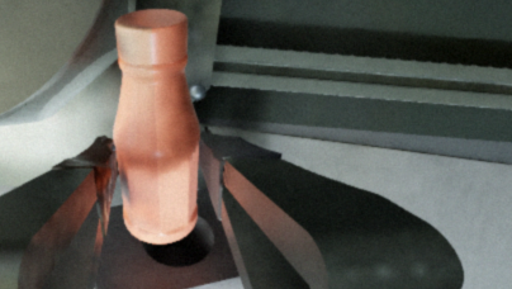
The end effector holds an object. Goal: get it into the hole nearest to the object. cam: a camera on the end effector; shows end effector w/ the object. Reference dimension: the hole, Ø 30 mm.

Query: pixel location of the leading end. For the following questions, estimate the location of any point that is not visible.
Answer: (160, 217)

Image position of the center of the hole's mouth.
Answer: (177, 236)

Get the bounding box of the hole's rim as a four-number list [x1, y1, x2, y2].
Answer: [141, 210, 213, 266]

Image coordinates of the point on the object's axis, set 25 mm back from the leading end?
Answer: (157, 168)

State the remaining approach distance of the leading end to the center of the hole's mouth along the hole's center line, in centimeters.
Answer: 1.13 cm

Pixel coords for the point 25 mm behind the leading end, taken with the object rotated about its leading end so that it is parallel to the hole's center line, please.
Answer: (158, 168)

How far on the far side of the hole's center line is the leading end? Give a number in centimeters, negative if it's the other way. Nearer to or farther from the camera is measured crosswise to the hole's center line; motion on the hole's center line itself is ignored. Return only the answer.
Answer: +0.05

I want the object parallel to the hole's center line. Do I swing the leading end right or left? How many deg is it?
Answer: 0.2° left

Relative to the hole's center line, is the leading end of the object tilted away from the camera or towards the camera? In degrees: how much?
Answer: 0.2° away

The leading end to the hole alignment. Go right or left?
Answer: Right

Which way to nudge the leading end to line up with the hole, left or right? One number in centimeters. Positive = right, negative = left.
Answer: +0.67
